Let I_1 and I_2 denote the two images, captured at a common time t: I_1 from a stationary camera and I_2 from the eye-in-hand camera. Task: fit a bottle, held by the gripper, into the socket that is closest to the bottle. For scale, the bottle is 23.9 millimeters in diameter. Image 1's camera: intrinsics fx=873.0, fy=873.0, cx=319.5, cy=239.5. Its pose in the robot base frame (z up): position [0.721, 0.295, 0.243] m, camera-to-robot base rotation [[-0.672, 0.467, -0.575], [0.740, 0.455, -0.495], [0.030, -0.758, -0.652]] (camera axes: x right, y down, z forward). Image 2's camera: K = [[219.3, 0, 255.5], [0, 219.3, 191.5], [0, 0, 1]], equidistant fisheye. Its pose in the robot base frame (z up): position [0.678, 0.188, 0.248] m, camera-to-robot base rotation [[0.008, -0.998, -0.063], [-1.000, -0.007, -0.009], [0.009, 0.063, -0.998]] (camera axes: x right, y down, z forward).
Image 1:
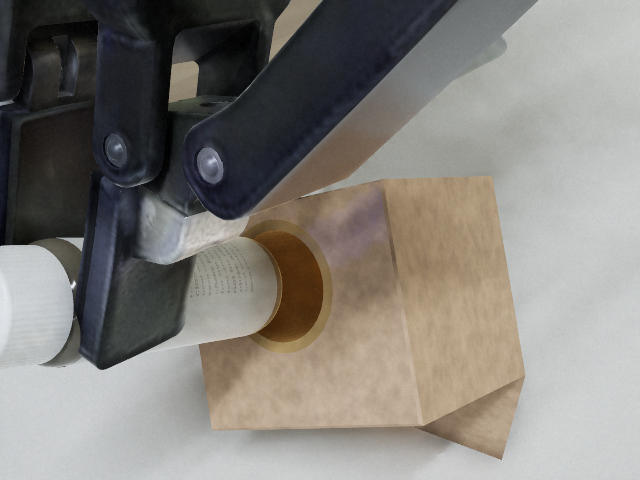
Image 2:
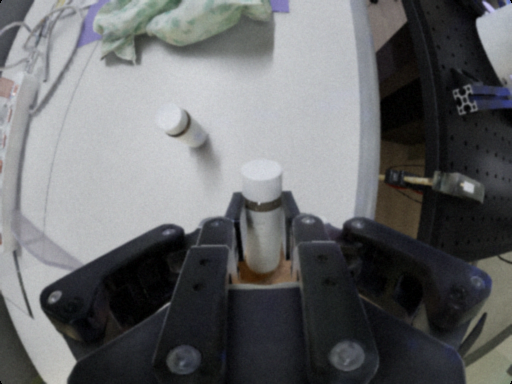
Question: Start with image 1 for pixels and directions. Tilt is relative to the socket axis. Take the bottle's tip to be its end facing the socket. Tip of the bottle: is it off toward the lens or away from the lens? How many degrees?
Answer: Away from the lens, 5°
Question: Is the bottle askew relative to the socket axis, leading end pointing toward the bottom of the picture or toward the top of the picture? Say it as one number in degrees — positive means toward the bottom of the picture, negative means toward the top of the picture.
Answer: 3
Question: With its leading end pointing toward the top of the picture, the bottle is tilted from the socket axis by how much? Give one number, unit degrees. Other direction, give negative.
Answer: -3
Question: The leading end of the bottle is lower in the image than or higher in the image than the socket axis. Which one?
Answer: Higher
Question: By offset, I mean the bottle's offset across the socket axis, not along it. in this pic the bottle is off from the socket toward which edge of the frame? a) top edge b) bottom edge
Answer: a
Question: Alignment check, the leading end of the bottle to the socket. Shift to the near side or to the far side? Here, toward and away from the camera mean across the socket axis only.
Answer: Near side
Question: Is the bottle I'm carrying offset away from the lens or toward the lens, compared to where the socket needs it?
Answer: It's offset away from the lens.
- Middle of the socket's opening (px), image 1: [277, 286]
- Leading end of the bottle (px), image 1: [245, 285]
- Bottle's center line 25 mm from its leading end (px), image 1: [176, 291]
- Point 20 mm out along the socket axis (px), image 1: [220, 297]
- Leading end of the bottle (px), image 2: [262, 261]
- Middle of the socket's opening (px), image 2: [252, 267]
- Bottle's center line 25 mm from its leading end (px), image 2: [262, 239]
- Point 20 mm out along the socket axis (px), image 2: [252, 248]
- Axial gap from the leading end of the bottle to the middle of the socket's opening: 2 mm
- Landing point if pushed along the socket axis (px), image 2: [262, 263]
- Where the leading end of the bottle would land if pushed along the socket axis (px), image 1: [250, 284]
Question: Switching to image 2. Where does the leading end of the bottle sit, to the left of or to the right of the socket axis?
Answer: Right
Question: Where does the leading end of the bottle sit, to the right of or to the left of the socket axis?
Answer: Right
